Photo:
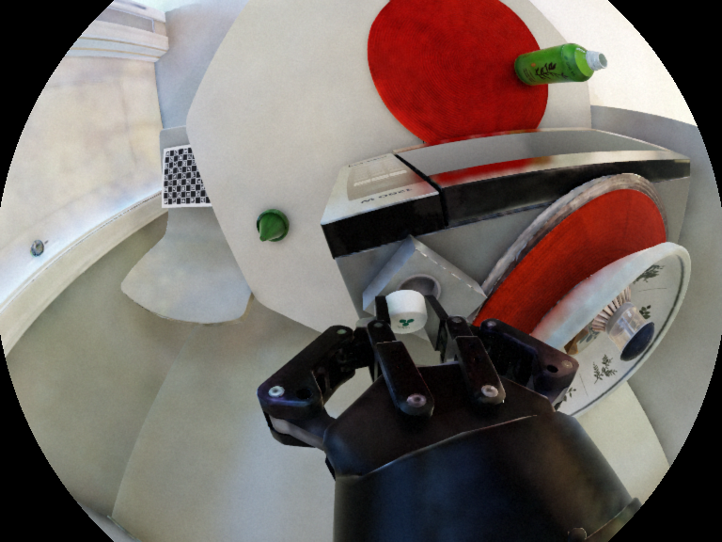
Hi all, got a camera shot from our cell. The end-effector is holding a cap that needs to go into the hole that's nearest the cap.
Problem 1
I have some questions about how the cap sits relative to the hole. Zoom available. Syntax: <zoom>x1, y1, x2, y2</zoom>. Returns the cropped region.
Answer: <zoom>320, 240, 460, 380</zoom>
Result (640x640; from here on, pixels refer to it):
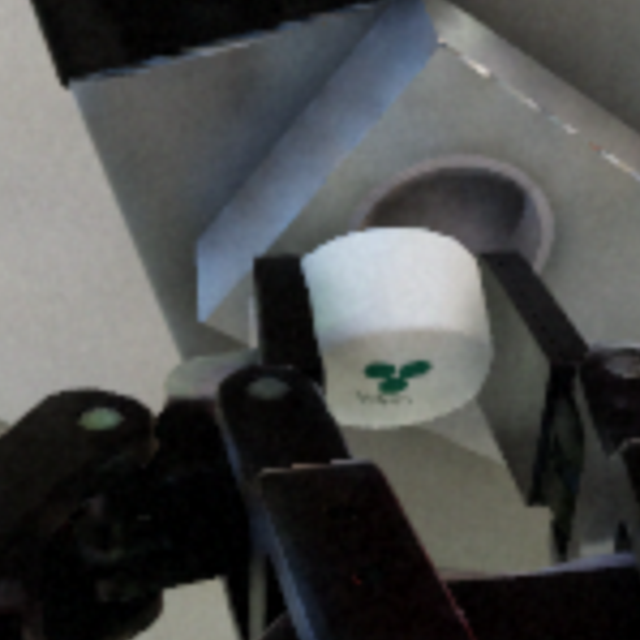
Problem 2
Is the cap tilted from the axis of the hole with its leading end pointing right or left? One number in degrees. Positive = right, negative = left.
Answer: 5
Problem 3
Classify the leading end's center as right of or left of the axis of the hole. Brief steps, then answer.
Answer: Leading end at [381, 284], hole at [448, 246]
Gap along the axis ≈ 8.8 mm
Pushed straight in, it lands at [373, 248]
Its miss has a component of 73.1 px left
Scale that way ≈ 6.28 px/mm
Offset = 73.1 / 6.28 = 11.6 mm
Answer: left
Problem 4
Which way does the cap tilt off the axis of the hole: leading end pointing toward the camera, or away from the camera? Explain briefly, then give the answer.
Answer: If it were straight, the cap would be seen about 40° from end-on
It's seen about 56° from end-on
Its rear end leans 56 - 40 = 16° away from the camera, so its leading end points toward the camera
Answer: toward
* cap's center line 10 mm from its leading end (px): [389, 339]
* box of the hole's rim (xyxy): [353, 166, 541, 320]
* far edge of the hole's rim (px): [465, 315]
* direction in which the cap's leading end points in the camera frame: [-0.01, -0.74, 0.67]
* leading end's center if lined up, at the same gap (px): [459, 281]
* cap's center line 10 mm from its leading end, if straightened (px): [391, 327]
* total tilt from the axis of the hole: 16°
